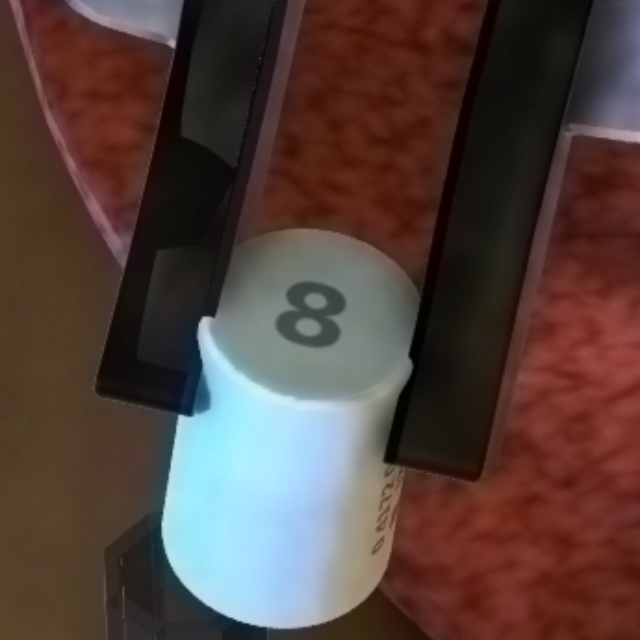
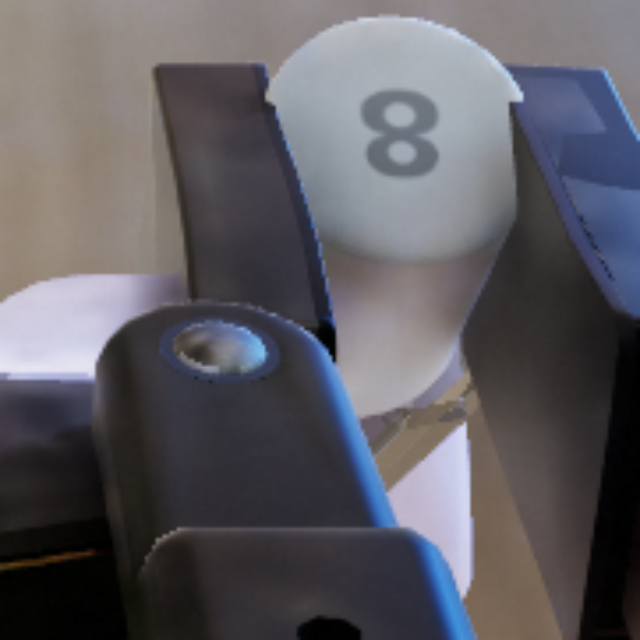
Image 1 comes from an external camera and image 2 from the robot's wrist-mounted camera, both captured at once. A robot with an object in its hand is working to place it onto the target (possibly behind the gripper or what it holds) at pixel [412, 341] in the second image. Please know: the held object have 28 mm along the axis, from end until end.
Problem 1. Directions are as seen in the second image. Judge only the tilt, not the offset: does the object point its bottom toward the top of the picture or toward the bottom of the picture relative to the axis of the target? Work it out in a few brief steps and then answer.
Bottom at [337, 300]
20 mm back along its center line: [381, 184]
If it were straight, that would be at [420, 200]
The difference has a component of 15.6 px toward the top of the picture
At about 14.49 px/mm, that's 15.6 / 14.49 = 1.1 mm
Its top leans asin(1.1 / 20) = 3° that way, so its bottom points toward the bottom of the picture
Answer: Down
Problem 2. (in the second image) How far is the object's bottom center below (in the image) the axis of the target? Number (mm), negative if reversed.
-0.6
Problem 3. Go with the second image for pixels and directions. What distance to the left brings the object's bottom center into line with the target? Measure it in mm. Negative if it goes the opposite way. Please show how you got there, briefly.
Bottom at [337, 300], target at [412, 341]
Gap along the axis ≈ 6.5 mm
Pushed straight on, it lands at [313, 329]
Its miss has a component of 98.8 px to the left
Scale that way ≈ 13.26 px/mm
Offset = 98.8 / 13.26 = 7.5 mm
Answer: -7.5
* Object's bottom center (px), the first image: [276, 536]
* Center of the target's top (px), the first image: [185, 571]
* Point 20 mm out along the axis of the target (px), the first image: [179, 399]
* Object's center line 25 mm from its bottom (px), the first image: [308, 335]
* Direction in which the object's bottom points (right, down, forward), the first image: [-0.06, 0.60, 0.80]
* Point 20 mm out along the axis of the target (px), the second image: [500, 249]
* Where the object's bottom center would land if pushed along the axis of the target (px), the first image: [277, 590]
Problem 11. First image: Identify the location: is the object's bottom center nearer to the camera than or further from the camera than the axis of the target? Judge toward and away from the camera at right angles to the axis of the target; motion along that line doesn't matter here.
Nearer
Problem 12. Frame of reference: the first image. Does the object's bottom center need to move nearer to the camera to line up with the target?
No
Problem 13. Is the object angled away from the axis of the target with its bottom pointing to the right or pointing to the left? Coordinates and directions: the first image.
Left
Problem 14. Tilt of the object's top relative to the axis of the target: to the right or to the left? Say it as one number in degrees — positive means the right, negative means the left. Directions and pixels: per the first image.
6
